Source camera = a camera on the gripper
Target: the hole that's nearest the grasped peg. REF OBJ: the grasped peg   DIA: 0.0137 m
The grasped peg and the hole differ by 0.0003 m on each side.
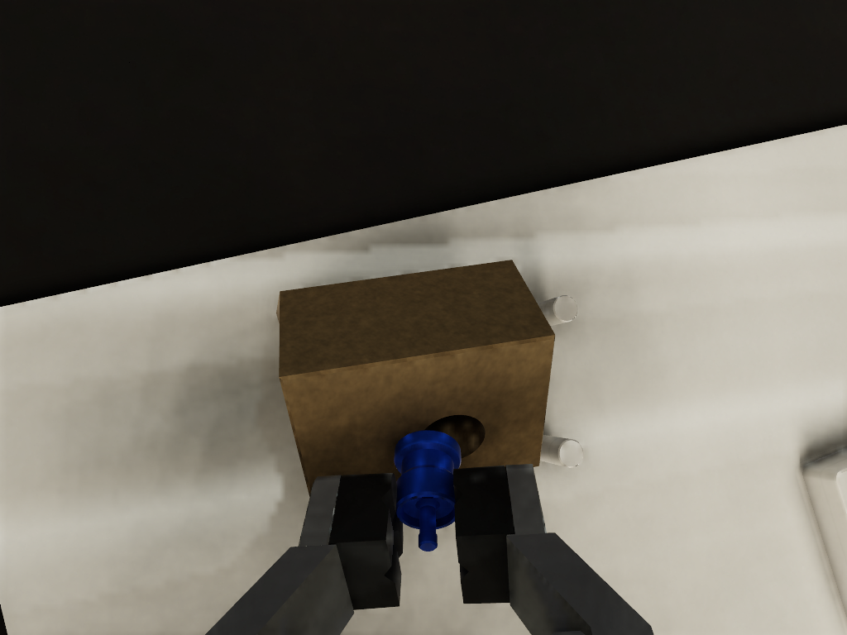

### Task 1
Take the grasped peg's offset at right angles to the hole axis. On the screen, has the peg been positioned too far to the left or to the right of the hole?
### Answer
It has been positioned too far to the left.
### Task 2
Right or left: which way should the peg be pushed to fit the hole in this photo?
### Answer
It should be pushed to the right.
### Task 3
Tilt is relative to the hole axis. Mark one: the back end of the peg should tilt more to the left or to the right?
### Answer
right
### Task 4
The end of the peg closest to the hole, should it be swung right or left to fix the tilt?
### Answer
It should be swung left.
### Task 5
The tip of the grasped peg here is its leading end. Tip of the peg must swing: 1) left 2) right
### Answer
1
